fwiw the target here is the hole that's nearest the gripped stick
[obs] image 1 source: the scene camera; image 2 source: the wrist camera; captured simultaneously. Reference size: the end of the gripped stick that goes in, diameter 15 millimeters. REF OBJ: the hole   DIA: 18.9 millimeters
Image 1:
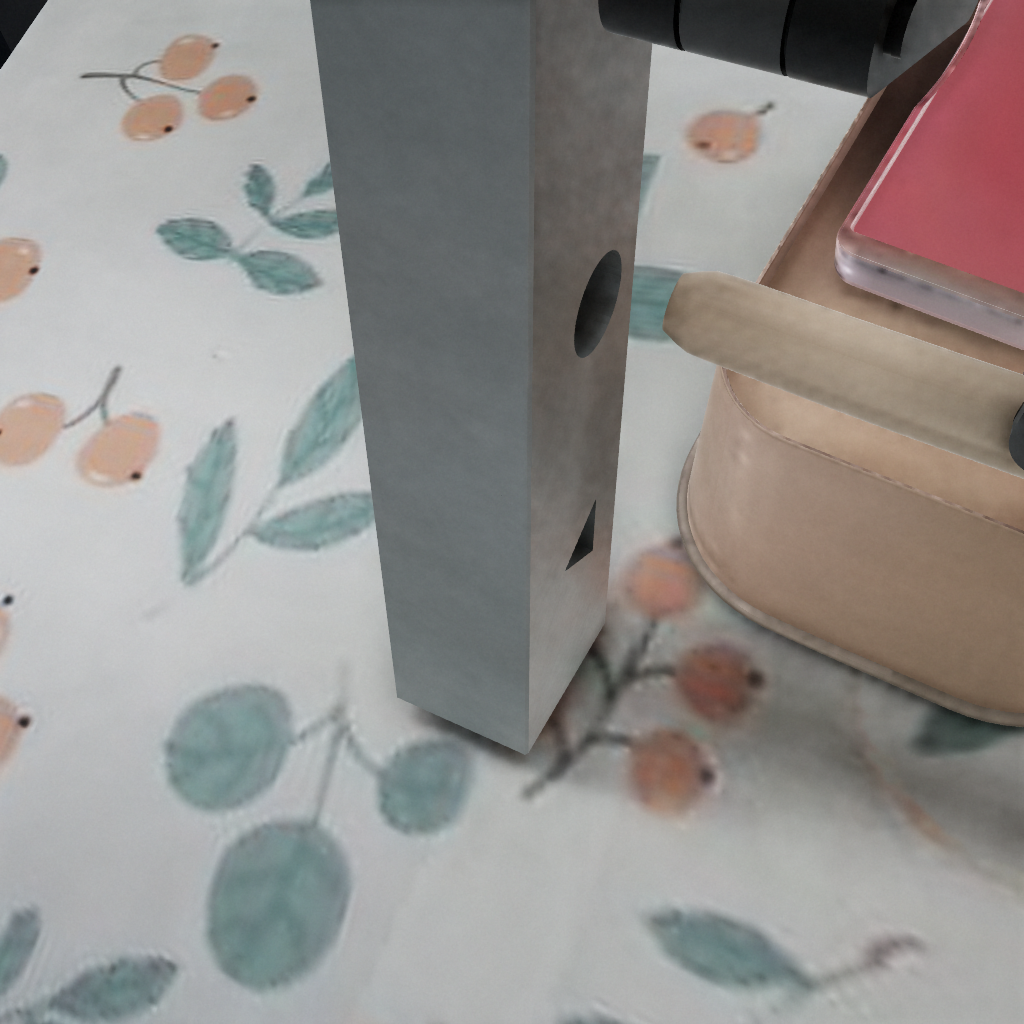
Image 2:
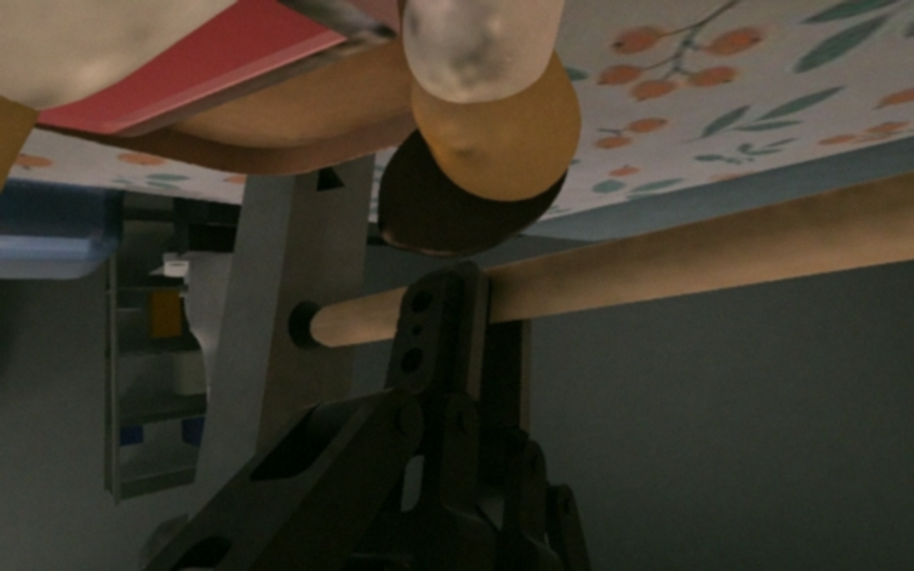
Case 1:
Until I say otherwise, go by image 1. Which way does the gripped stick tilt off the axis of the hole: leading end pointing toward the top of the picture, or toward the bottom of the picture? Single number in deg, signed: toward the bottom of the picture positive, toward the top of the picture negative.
-2.0

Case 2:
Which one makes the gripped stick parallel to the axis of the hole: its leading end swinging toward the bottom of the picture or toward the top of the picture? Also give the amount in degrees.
down, 2.0°

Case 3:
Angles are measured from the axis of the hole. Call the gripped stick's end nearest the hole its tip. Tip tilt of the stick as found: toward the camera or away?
As found, the tip is tilted 4.5° toward the camera.

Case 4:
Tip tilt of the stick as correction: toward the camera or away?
As correction, the tip should be tilted 4.5° away from the camera.

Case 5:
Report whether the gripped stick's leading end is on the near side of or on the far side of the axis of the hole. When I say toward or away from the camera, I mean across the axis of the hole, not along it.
far side

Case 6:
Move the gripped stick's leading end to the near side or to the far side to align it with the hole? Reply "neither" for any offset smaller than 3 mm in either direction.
neither

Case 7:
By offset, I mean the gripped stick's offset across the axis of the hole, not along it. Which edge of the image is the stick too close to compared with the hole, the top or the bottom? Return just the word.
top

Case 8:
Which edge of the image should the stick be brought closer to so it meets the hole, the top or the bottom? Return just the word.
bottom
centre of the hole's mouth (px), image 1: (598, 304)
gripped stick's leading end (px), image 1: (674, 302)
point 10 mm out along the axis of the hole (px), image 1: (652, 321)
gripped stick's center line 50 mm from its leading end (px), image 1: (968, 406)
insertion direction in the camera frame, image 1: [-0.89, -0.34, 0.31]
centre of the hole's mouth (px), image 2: (308, 325)
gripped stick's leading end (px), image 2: (321, 328)
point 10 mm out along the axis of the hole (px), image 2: (326, 324)
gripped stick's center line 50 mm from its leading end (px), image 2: (428, 307)
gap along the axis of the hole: 12.0 mm
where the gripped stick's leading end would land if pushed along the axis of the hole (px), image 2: (299, 329)
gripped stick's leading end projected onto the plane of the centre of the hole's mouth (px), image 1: (608, 281)
